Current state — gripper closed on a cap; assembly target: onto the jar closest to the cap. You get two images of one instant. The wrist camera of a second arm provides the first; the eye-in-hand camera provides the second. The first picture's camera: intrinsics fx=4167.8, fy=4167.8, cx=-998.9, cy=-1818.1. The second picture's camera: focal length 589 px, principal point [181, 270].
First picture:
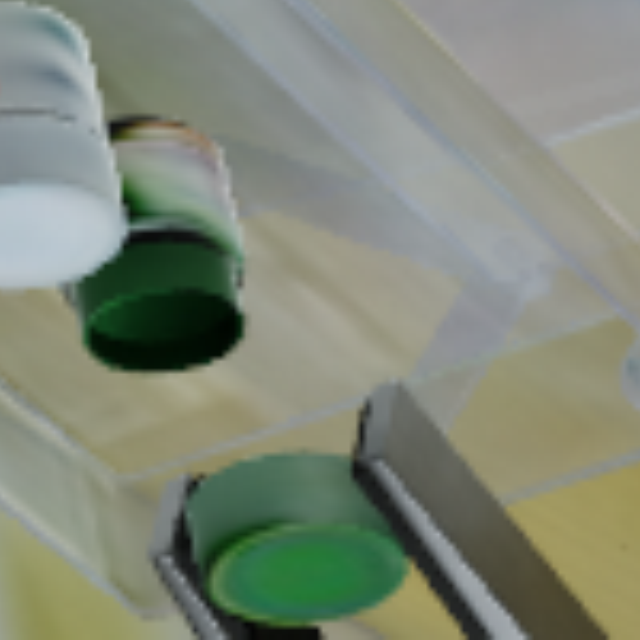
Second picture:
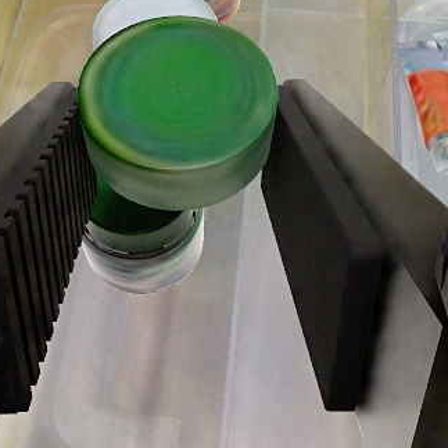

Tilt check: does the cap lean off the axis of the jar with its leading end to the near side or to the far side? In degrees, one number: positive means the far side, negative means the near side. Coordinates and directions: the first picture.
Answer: 1
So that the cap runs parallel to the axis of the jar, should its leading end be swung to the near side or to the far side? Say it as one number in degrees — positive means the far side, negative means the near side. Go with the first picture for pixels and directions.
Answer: -1
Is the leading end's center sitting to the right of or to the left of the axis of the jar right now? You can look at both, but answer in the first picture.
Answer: right
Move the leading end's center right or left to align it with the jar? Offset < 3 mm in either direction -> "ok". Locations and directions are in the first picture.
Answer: left
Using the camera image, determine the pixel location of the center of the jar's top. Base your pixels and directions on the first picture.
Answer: [163, 331]
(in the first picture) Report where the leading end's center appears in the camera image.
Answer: [288, 503]
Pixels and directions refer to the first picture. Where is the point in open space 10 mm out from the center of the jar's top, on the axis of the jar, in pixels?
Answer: [176, 390]
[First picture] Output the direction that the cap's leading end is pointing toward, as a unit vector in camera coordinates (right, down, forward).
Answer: [0.02, -0.56, 0.83]
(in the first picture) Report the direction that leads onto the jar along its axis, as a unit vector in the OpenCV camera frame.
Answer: [0.01, -0.57, 0.82]
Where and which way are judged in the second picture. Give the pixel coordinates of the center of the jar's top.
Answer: [134, 182]
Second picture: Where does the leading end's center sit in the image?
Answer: [178, 132]
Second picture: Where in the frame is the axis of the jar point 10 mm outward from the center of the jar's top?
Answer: [129, 157]
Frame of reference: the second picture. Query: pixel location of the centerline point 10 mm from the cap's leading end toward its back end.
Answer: [177, 93]
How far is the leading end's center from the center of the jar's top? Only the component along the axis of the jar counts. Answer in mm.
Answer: 29 mm
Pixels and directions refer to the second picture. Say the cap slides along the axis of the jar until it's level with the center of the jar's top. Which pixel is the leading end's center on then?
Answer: [182, 213]
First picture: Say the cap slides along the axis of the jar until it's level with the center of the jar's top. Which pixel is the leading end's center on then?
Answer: [247, 326]
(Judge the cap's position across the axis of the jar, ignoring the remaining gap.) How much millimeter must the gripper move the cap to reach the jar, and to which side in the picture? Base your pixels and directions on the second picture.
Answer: 10 mm to the left
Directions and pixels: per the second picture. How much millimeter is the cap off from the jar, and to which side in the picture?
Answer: 10 mm to the right
